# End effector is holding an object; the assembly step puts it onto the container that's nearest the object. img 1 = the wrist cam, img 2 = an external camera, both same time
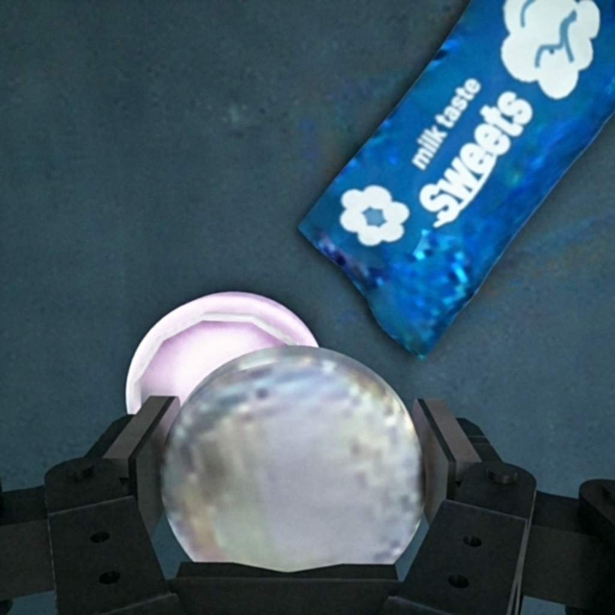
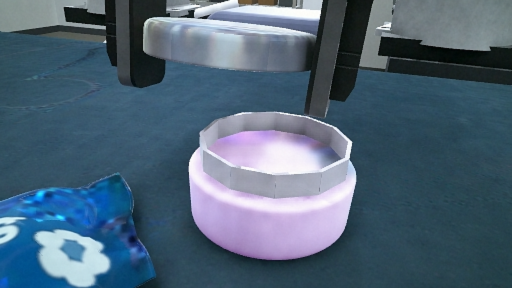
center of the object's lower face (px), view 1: [294, 466]

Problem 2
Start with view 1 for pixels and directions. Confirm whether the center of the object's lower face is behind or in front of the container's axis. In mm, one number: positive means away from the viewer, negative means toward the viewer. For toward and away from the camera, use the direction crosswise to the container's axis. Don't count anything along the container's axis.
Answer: 3.0

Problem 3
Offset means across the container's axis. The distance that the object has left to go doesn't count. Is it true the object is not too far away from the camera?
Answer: No
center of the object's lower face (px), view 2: [231, 57]
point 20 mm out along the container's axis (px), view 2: [279, 82]
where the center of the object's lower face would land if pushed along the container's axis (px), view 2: [230, 123]
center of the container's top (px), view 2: [275, 137]
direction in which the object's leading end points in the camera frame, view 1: [0.00, -0.22, 0.98]
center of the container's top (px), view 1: [224, 410]
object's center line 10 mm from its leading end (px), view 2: [234, 28]

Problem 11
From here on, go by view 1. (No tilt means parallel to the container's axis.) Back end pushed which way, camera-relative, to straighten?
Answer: Toward the camera.

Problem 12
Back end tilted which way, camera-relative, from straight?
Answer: Away from the camera.
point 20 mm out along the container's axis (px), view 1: [215, 434]
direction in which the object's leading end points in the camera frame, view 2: [-0.10, 0.94, 0.33]

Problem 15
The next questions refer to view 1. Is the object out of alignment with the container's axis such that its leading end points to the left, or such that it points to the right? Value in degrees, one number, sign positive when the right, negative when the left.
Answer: 1

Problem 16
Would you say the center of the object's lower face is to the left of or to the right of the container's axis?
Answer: right

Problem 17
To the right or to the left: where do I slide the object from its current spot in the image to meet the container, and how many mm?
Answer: To the left, 19.9 mm
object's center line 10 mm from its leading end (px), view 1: [293, 488]
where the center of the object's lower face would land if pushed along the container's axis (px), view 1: [293, 432]
